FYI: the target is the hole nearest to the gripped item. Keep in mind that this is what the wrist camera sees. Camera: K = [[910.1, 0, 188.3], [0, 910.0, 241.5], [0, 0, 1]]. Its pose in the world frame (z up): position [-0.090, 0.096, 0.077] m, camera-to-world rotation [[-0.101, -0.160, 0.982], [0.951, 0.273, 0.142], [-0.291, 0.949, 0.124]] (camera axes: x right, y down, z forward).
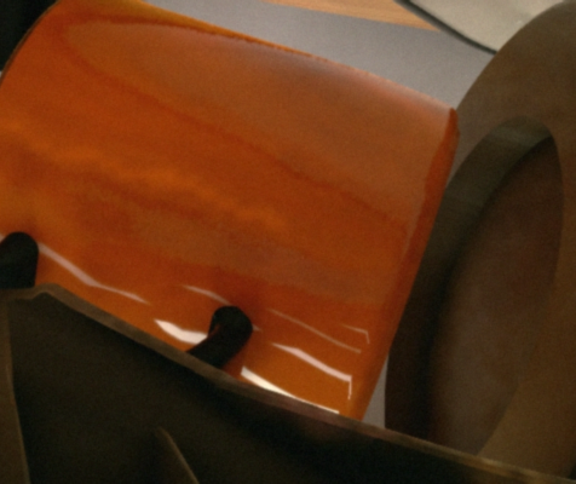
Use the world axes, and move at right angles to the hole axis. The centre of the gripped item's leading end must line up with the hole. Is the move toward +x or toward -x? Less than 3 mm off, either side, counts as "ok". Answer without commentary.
+x
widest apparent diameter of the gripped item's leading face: 363 px
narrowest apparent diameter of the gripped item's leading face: 14 px
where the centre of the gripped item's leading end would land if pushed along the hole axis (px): [464, 309]
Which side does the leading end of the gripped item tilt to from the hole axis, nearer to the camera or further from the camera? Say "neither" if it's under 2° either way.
nearer
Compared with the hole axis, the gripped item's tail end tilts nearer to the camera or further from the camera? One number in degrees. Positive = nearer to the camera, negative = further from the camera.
-15
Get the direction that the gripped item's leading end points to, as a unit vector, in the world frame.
[-0.34, 0.94, 0.01]
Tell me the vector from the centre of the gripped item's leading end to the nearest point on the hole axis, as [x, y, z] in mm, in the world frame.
[4.9, 0.4, -1.1]
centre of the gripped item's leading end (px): [402, 291]
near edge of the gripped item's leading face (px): [410, 292]
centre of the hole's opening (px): [459, 300]
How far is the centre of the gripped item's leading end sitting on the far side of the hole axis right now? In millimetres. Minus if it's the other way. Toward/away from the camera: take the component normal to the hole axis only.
-5
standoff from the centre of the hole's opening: 14 mm
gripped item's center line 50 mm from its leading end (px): [192, 218]
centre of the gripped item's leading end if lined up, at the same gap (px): [398, 282]
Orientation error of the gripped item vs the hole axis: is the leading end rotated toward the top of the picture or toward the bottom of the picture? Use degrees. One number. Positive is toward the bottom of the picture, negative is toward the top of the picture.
2
